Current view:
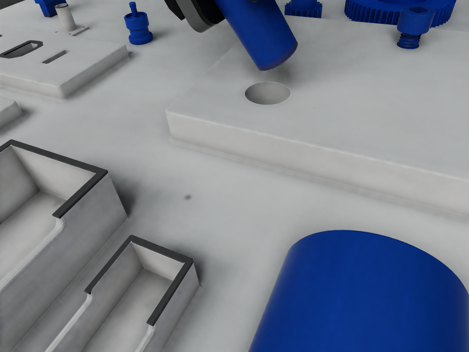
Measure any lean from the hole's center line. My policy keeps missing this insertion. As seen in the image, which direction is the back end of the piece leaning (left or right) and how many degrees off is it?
Left, 30.1 degrees
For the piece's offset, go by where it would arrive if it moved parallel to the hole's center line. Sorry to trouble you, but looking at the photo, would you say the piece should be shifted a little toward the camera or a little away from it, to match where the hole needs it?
toward
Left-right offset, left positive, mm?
-3.5 mm
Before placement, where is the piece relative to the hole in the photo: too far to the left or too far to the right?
It's too far to the right.
